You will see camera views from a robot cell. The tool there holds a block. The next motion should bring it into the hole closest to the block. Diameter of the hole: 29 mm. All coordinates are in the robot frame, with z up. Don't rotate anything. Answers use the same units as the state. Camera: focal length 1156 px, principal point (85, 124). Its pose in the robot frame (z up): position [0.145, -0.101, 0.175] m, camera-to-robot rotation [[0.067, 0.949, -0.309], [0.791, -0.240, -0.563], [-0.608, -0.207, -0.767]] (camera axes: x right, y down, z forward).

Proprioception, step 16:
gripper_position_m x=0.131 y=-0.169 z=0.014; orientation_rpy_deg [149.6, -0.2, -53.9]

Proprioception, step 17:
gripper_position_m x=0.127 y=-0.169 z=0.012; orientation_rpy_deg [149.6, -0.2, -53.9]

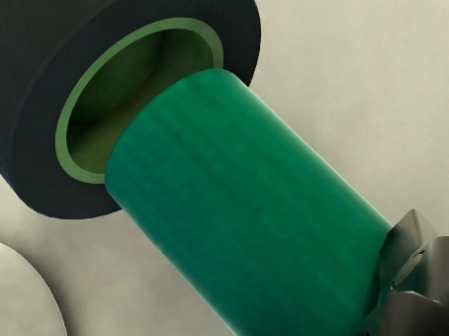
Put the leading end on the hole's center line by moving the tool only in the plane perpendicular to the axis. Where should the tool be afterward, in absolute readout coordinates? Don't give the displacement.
x=0.126 y=-0.168 z=0.018

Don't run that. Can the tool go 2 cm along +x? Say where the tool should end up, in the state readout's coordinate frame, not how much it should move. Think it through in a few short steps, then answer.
Now at x=0.127 y=-0.169 z=0.012
Move by x=0.020 y=0.000 z=0.000
x: 0.127 + 0.020 = 0.147
y: -0.169 + 0.000 = -0.169
z: 0.012 + 0.000 = 0.012
So: x=0.147 y=-0.169 z=0.012
